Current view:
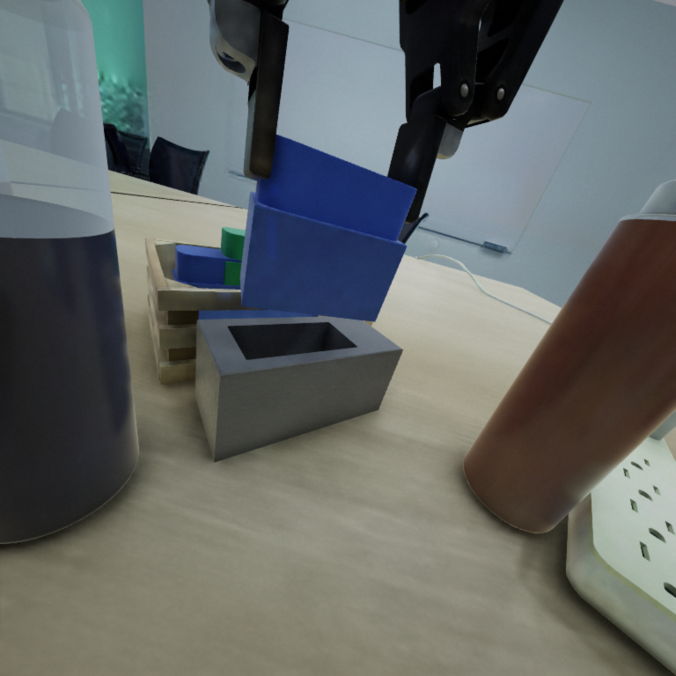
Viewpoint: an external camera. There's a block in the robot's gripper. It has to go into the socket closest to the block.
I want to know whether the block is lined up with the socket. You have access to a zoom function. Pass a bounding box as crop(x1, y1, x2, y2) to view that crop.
crop(120, 80, 480, 440)
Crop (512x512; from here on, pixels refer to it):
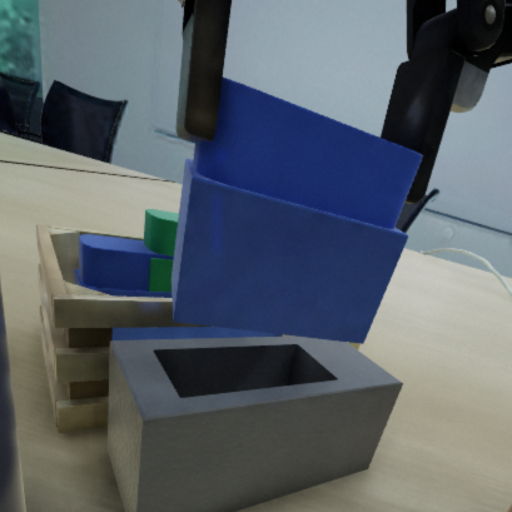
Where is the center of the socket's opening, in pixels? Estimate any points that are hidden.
(251, 365)
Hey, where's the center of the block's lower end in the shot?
(268, 311)
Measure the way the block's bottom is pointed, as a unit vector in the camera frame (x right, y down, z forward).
[-0.29, 0.82, 0.49]
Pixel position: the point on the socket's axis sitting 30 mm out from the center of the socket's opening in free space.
(266, 290)
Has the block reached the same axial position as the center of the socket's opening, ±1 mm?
No
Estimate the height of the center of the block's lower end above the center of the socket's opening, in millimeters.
24.3 mm
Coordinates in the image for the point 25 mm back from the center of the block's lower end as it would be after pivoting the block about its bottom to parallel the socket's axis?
(284, 237)
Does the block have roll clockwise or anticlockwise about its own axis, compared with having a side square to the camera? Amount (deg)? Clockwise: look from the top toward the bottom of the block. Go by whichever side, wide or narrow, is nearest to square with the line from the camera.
Anticlockwise, 19°
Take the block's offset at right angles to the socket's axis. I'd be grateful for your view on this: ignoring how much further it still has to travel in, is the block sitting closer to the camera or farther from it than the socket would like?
closer
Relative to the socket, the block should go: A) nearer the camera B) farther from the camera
B
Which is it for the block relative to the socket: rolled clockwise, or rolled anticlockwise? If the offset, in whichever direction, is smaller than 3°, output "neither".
Clockwise
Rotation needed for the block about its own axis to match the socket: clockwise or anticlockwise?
Anticlockwise
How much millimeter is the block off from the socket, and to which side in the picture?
2.2 mm to the right
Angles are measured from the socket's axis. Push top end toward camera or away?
away
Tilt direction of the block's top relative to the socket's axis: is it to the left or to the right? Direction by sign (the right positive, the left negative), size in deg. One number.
3
